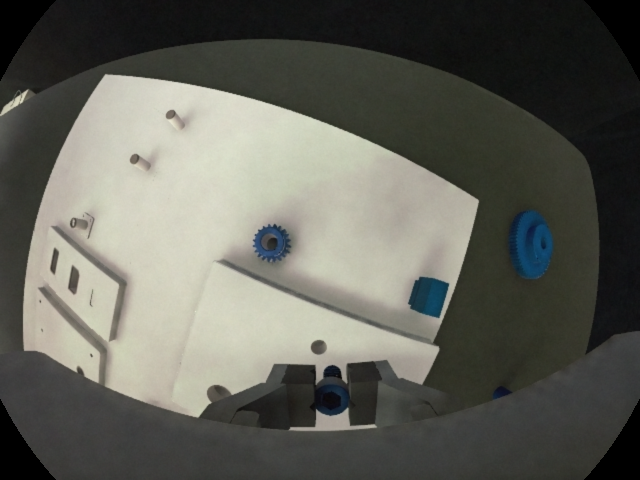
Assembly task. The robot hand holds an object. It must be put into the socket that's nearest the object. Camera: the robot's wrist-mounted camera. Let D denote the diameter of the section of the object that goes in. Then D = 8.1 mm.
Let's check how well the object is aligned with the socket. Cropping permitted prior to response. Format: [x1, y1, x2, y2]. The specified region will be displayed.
[260, 330, 370, 440]
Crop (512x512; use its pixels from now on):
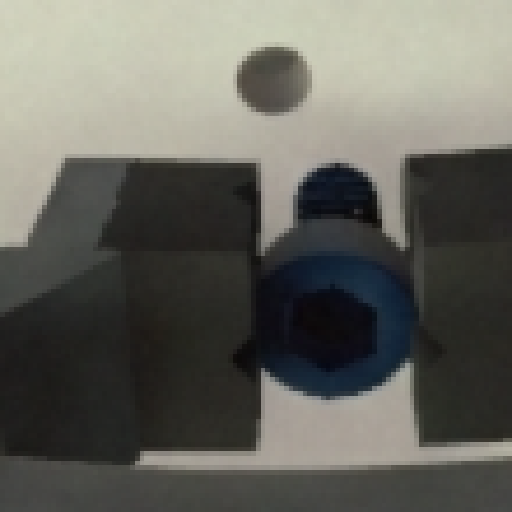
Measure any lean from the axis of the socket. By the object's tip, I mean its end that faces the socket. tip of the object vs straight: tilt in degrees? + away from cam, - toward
+7°
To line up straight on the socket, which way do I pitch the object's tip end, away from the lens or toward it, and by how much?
Toward the lens, 7°
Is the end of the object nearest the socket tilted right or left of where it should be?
right
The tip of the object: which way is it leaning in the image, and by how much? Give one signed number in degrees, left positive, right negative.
-6°
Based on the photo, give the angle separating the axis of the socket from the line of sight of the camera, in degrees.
21
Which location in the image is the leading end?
[336, 199]
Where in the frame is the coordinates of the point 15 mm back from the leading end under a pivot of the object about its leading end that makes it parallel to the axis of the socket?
[357, 274]
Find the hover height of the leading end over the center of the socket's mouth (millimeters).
34.2
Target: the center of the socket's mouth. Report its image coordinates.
[274, 80]
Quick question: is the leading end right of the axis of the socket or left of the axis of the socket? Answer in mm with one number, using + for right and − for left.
3.6
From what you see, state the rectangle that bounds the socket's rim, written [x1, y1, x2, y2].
[237, 46, 311, 113]
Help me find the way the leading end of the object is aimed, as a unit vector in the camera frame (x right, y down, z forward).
[0.06, 0.18, 0.98]
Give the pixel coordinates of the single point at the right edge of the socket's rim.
[311, 72]
